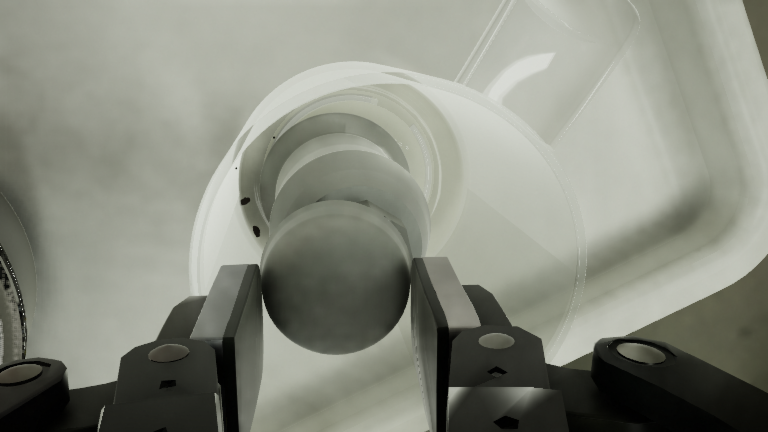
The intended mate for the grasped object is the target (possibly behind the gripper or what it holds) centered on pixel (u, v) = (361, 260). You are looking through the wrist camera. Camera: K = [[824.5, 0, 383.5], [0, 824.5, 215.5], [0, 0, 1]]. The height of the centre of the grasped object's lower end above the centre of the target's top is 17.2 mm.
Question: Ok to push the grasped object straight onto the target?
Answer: No. Swing the grasped object's back end 4.5° right and 2.1° away from the camera, pivoting on its leading end. Move the grasped object 5.8 mm right and 5.3 mm away from the camera. Then slide it straight on.

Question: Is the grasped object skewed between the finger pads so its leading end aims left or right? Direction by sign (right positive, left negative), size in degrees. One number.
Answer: 0.2

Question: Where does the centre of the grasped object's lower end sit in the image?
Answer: (336, 273)

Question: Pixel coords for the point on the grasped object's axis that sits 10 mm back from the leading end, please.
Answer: (336, 291)

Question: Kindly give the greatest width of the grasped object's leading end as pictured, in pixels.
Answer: 152

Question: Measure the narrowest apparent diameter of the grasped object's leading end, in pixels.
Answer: 143

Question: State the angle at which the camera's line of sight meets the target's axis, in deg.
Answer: 20.1

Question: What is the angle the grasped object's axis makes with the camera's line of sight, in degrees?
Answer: 19.1

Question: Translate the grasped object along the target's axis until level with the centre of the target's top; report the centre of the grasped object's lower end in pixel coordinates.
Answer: (329, 246)
